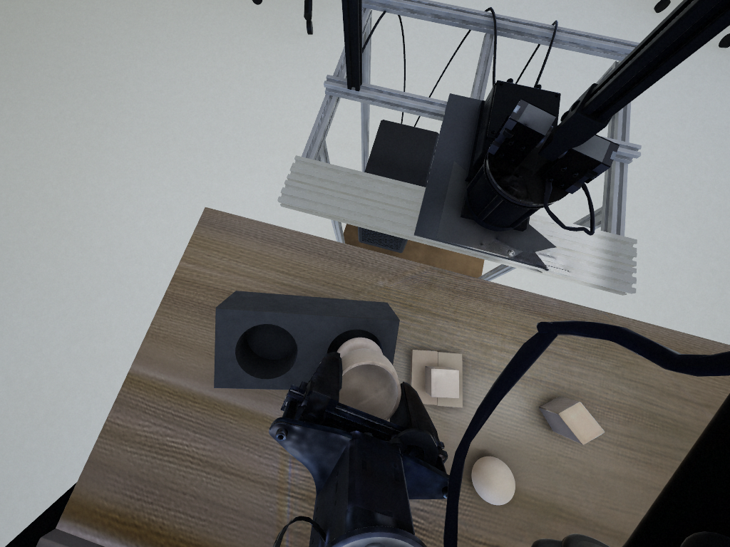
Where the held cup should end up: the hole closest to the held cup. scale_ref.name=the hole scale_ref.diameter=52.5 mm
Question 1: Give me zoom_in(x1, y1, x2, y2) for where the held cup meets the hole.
zoom_in(270, 290, 410, 430)
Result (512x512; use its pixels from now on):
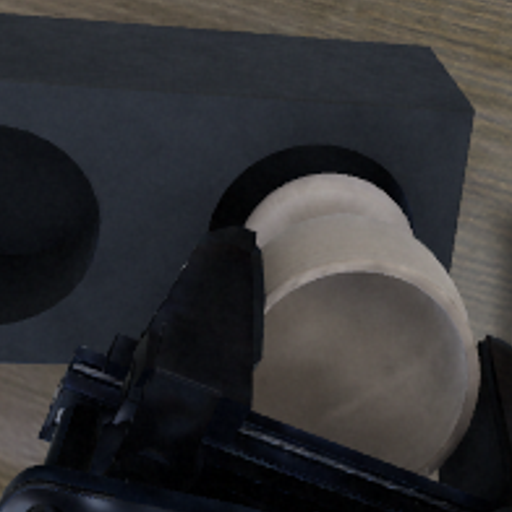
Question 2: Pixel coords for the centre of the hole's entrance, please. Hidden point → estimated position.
(312, 241)
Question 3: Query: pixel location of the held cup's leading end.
(325, 259)
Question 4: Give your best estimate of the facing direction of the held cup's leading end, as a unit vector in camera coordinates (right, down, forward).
[-0.11, -0.08, 0.99]
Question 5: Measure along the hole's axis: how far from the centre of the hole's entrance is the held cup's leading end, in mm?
13.6 mm
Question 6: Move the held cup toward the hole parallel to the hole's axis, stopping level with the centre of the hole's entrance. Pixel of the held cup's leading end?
(319, 231)
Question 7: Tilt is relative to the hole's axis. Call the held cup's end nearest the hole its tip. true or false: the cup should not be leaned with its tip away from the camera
true
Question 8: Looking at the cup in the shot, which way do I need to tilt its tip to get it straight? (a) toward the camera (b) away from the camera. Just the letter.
a
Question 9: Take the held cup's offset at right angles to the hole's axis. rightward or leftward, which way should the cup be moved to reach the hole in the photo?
leftward
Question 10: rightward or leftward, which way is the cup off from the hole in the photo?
rightward
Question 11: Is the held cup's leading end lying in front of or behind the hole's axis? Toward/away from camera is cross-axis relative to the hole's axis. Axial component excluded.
in front
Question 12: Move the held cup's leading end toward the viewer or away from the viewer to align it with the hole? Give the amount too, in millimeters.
away, 2.2 mm
